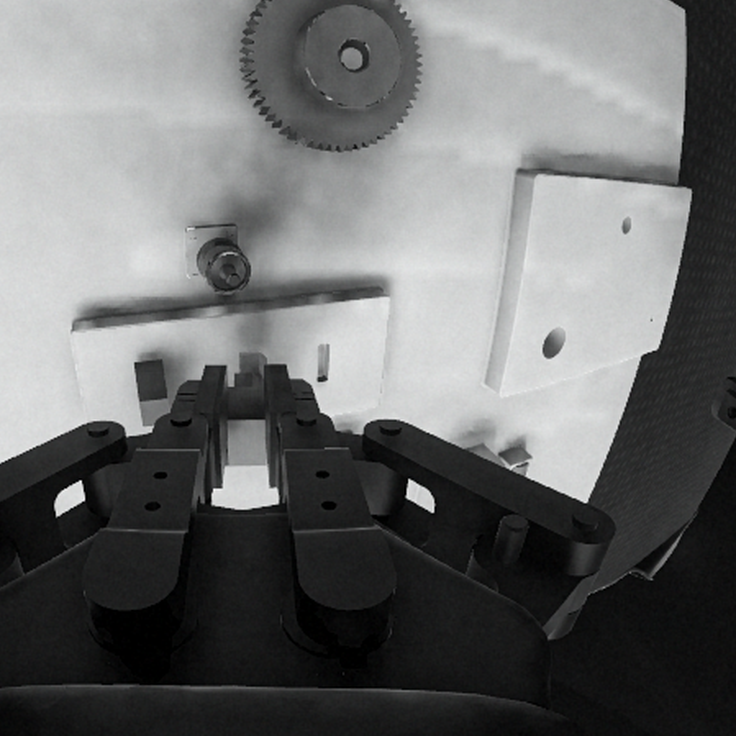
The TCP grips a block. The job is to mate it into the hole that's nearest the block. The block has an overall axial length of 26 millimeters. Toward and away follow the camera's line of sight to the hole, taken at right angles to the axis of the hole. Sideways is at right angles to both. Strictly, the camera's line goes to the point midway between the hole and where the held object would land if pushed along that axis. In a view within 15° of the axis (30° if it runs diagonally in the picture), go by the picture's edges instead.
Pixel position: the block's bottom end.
[247, 391]
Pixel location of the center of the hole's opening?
[253, 373]
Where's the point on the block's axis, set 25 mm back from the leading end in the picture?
[247, 441]
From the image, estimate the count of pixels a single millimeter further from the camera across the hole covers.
2.3
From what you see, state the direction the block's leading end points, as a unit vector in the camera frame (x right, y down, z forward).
[-0.03, -0.50, 0.86]
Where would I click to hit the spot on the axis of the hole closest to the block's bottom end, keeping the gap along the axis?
[258, 382]
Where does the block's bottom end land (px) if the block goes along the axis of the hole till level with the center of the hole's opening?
[242, 382]
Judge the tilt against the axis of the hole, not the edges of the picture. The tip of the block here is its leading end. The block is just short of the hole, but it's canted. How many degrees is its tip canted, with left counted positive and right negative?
-16°
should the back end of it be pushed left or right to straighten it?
right
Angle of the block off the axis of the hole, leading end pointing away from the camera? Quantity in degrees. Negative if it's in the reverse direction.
-3
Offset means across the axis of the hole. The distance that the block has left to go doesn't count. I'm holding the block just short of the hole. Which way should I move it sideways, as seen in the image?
Right.
